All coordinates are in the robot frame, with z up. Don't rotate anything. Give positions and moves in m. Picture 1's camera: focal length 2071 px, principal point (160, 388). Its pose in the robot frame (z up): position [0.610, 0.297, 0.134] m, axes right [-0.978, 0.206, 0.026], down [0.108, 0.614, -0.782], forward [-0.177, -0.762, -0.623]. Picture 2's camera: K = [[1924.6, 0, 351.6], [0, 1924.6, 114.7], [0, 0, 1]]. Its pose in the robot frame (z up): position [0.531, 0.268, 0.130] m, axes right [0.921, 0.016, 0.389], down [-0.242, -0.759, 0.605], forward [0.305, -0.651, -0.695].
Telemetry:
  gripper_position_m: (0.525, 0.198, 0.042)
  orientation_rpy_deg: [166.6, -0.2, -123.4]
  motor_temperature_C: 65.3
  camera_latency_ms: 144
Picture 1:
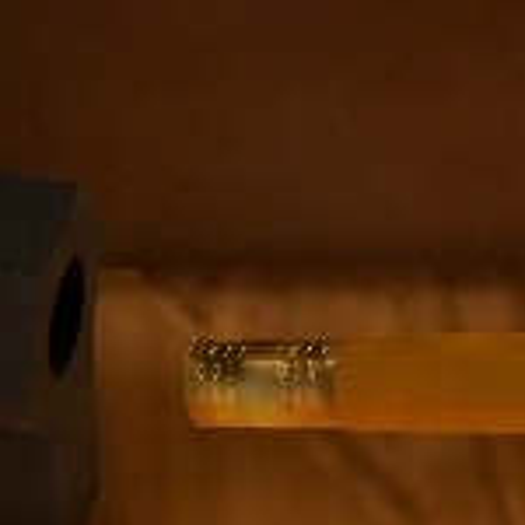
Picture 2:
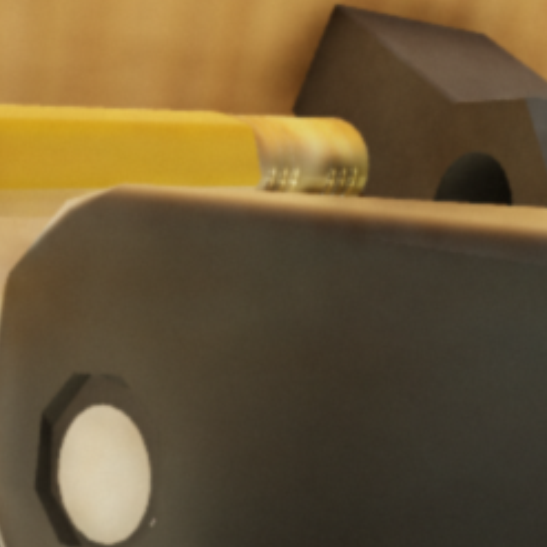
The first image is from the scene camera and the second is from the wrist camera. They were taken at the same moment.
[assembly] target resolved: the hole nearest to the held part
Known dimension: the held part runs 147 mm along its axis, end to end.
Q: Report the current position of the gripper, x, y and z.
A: (0.525, 0.198, 0.042)
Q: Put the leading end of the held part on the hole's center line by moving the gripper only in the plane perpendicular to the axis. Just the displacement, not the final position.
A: (0.000, 0.000, 0.004)
